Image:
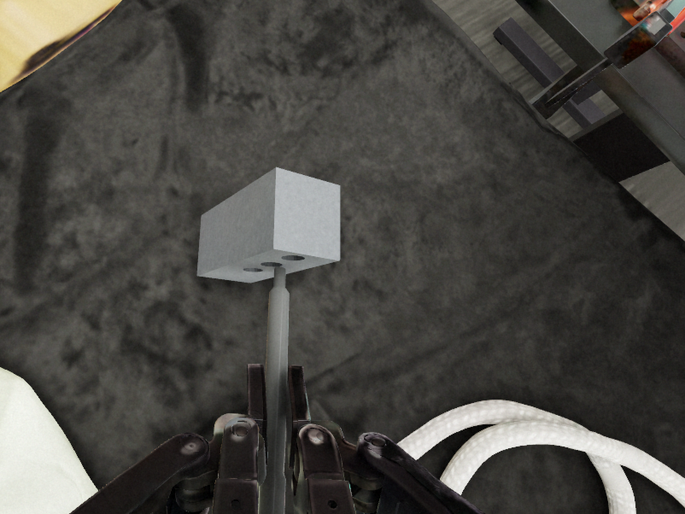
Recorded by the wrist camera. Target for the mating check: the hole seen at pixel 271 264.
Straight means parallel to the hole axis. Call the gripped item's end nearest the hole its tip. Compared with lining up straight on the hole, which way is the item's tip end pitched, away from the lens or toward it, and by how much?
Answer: Away from the lens, 14°
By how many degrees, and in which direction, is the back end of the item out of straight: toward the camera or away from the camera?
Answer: 14°, toward the camera
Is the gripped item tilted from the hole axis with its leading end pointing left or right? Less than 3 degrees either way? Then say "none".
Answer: none
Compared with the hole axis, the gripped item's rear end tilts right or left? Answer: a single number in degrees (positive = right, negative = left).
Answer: 0
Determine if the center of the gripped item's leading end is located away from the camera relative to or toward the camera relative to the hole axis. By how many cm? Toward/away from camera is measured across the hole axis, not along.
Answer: Hard to tell from this view: probably between 0.20 cm toward and 0.90 cm away. A closer look or another angle would help.
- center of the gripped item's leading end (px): (280, 269)
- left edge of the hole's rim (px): (260, 264)
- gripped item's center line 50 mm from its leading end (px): (276, 367)
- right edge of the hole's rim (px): (282, 264)
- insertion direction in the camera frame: [0.04, -0.97, 0.23]
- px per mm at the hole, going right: 2.0
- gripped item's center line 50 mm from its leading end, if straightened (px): (276, 370)
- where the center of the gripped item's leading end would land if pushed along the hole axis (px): (280, 267)
